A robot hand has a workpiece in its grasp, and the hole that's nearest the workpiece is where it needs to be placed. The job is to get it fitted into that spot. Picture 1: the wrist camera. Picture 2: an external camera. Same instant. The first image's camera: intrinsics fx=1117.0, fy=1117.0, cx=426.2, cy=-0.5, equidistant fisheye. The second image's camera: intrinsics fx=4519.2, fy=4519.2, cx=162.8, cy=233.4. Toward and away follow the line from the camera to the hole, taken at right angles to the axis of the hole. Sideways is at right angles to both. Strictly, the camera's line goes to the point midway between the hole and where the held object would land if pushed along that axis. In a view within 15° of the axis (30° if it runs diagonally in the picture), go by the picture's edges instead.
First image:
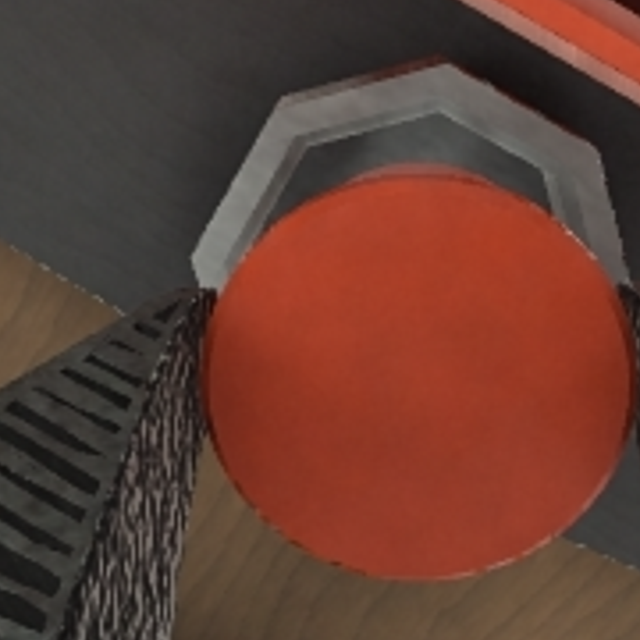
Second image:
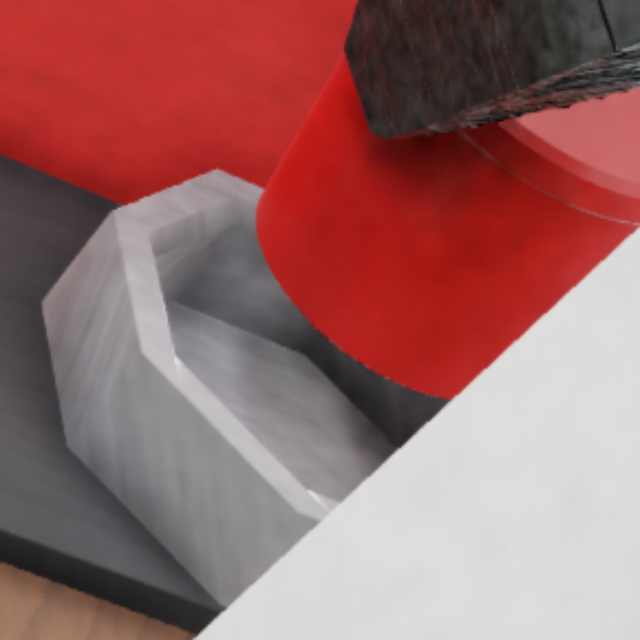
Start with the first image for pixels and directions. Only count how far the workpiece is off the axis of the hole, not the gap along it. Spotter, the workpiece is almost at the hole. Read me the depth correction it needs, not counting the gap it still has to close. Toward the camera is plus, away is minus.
-2 mm

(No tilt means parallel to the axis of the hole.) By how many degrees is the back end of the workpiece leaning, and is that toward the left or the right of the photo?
3°, toward the left.
